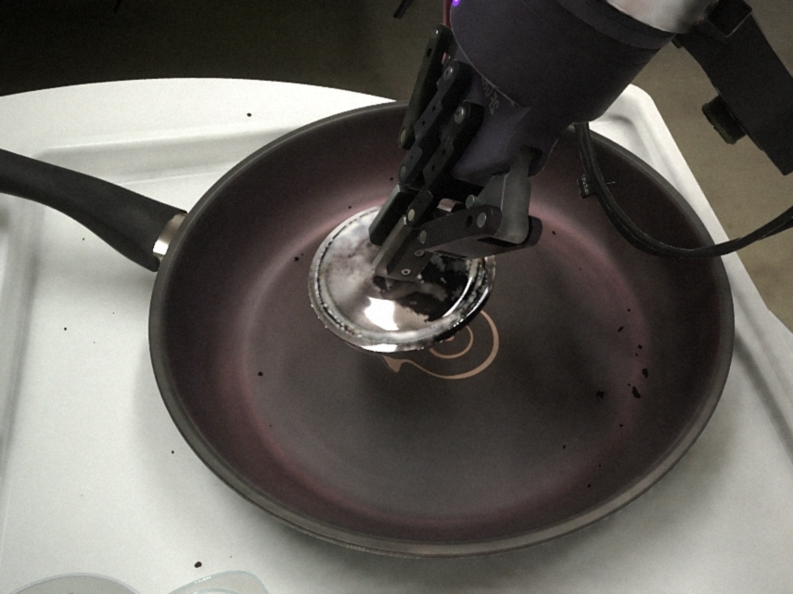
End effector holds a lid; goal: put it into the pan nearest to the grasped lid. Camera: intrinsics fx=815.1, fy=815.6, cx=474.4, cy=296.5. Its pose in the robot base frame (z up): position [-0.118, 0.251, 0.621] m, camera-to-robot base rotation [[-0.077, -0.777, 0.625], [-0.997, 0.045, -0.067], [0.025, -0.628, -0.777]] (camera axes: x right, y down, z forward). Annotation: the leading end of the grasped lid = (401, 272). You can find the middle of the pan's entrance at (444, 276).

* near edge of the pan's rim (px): (460, 542)
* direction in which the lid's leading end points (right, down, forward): [0.06, 0.58, 0.81]
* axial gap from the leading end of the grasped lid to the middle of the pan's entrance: 17 mm
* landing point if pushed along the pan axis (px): (403, 293)
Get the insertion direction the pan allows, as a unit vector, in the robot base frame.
[0.00, 0.00, -1.00]
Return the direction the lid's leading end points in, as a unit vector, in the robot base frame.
[0.06, -0.09, -0.99]
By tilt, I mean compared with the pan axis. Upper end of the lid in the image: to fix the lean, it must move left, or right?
right
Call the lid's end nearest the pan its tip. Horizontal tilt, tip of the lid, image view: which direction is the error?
Right
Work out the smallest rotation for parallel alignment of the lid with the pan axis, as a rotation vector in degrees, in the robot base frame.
[5, 3, 0]
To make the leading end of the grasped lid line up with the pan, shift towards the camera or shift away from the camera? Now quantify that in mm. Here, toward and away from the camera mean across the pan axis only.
11 mm away
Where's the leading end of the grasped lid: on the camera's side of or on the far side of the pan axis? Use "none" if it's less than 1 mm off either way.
camera's side
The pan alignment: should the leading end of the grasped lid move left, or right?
right
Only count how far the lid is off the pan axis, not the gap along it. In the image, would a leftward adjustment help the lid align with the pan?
No
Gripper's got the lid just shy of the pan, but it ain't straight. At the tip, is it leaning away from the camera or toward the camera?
Away
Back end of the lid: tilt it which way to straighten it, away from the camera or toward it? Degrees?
Away from the camera, 3.3°
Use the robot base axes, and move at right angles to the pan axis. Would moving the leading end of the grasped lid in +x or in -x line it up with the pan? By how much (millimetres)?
11 mm +x
